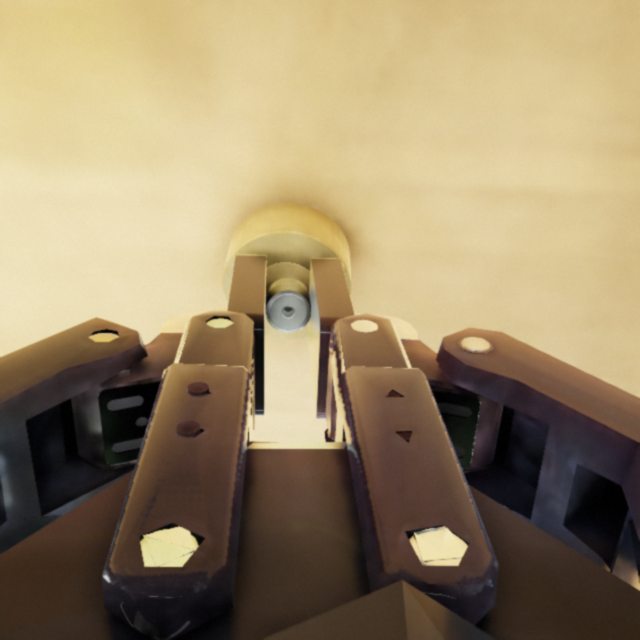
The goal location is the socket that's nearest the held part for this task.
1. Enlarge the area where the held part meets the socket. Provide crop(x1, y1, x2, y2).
crop(230, 240, 340, 350)
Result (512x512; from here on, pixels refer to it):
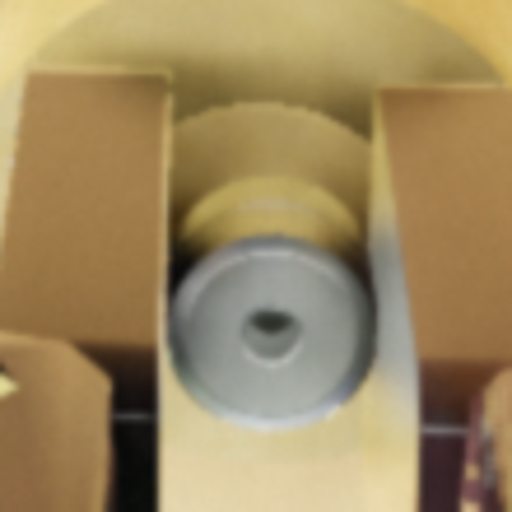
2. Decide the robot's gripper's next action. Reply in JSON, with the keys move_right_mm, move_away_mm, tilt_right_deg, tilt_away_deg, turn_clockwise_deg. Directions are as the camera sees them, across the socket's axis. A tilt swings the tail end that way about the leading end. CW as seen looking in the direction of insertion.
{"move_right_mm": -0.5, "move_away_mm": 0.1, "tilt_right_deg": -2, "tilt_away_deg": 17, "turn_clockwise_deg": 0}
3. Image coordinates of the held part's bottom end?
(270, 273)
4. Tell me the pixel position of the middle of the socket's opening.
(263, 228)
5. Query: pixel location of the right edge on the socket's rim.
(409, 241)
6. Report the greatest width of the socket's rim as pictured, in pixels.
292
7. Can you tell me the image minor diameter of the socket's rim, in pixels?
243
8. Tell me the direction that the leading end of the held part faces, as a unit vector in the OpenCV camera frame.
[-0.05, -0.32, 0.95]
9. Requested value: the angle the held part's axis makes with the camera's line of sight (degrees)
17
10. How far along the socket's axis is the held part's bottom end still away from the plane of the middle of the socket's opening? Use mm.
4 mm
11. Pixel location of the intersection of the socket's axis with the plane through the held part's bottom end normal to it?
(259, 273)
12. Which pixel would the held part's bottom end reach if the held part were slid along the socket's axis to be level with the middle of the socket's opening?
(274, 228)
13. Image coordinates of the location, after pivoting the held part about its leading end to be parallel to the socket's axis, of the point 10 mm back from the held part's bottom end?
(260, 387)
